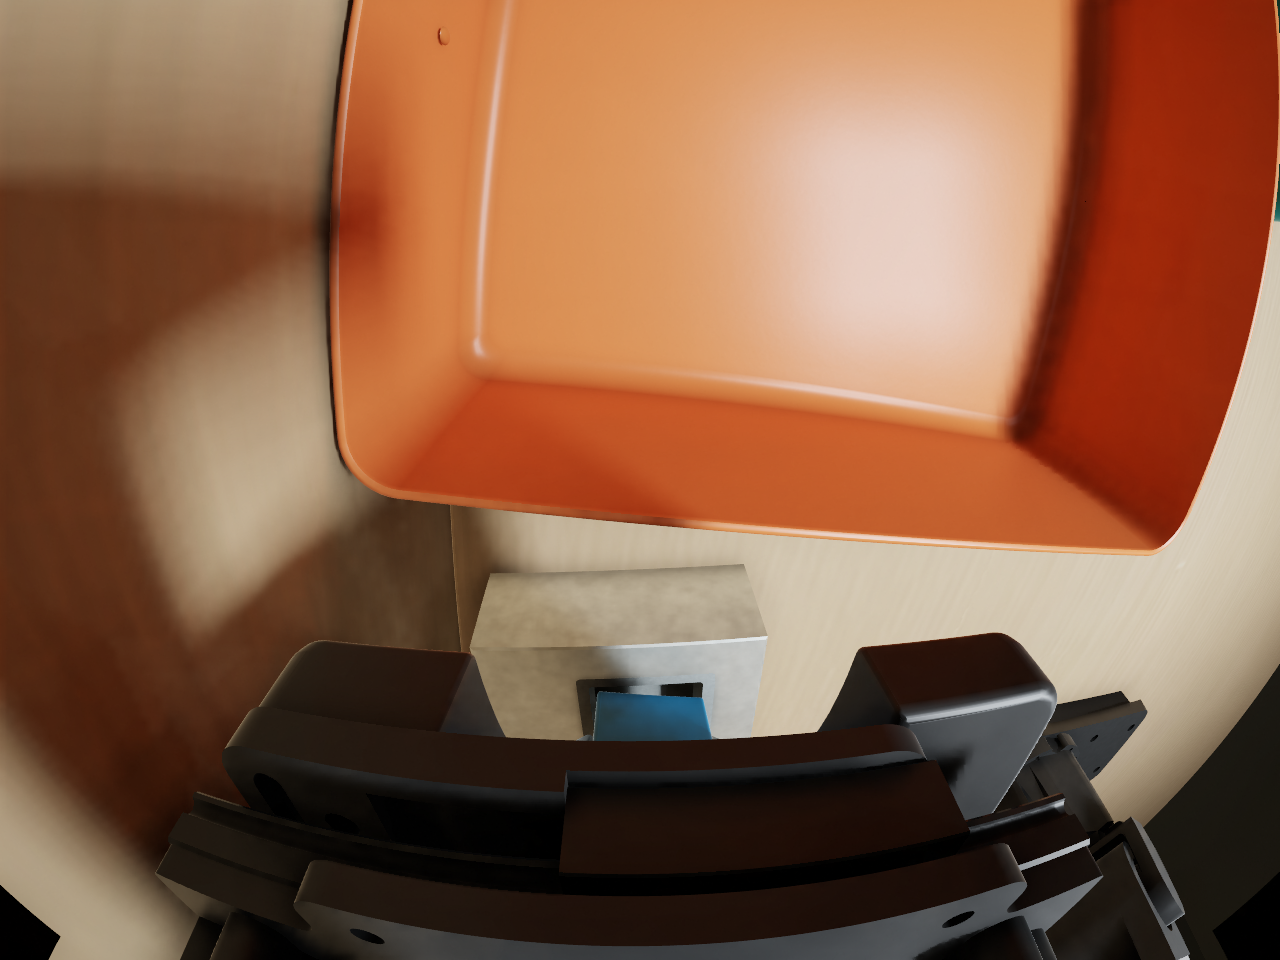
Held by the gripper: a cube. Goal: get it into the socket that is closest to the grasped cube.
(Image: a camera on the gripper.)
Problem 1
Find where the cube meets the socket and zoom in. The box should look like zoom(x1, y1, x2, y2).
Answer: zoom(540, 600, 740, 800)
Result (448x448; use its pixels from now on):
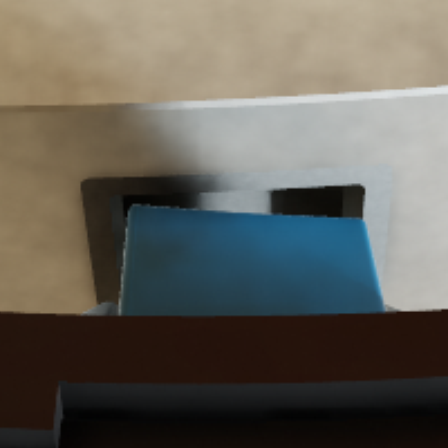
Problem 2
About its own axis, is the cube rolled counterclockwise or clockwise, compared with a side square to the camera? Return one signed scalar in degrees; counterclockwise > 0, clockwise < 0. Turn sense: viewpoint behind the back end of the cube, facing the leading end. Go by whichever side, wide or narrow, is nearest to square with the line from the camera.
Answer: -8
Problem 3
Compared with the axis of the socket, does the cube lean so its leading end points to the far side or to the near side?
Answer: far side
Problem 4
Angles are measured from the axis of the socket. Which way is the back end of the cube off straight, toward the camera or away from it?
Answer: Toward the camera, by 17°.
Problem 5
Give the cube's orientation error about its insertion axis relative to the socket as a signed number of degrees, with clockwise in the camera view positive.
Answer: 7°
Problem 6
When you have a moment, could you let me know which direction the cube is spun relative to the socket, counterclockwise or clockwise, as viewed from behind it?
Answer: Clockwise
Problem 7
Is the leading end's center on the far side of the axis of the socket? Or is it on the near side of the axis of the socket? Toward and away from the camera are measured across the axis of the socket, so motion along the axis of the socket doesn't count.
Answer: near side
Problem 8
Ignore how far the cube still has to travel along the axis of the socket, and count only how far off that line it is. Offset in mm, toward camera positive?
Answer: 3.0 mm
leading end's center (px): x=237, y=303
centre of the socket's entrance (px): x=239, y=269
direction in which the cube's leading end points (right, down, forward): [-0.02, -0.17, 0.99]
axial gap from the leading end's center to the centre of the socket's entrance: 8.3 mm
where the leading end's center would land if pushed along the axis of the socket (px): x=234, y=256
